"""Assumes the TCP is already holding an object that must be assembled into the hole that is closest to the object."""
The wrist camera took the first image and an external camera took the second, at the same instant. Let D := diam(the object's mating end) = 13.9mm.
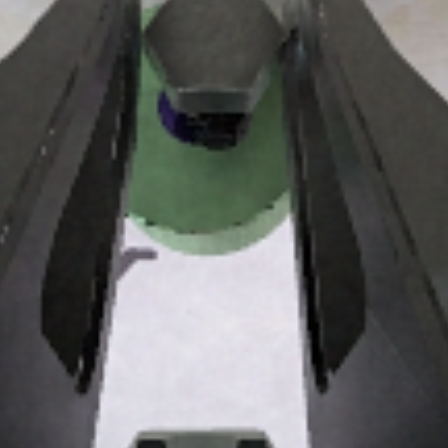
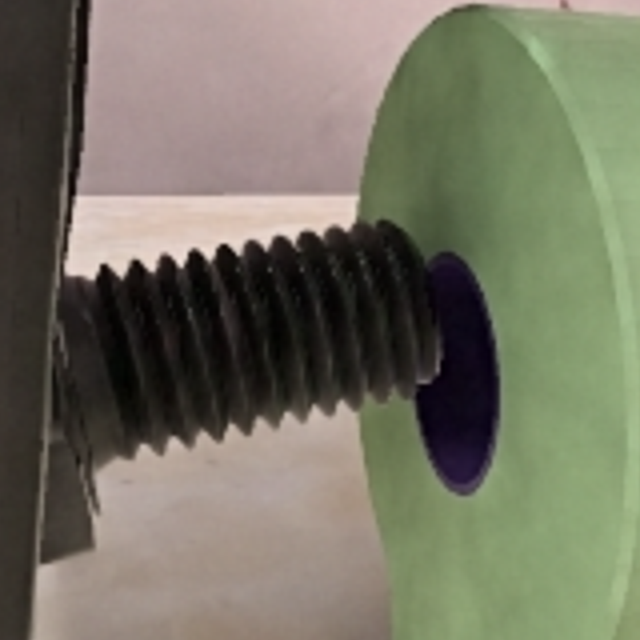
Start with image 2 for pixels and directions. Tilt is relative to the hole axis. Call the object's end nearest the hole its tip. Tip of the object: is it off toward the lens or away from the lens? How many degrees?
Toward the lens, 3°
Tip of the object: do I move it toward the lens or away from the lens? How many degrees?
Away from the lens, 3°
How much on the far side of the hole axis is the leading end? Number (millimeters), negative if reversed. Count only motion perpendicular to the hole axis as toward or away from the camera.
3.2
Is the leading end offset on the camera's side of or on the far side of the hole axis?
far side
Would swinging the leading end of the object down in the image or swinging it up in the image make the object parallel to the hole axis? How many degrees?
8 degrees down
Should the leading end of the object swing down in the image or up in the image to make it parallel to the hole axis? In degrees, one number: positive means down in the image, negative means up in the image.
8
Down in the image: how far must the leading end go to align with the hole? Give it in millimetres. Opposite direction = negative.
5.5
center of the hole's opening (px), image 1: (200, 102)
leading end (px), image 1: (220, 122)
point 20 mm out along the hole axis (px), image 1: (192, 67)
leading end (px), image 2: (413, 302)
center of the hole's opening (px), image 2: (450, 373)
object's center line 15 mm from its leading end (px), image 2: (213, 341)
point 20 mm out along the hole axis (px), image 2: (169, 396)
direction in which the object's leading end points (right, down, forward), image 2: [0.91, -0.20, 0.36]
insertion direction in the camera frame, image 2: [0.91, -0.07, 0.42]
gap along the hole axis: 1.4 mm
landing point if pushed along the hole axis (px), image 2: (430, 301)
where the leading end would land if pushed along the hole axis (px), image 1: (220, 124)
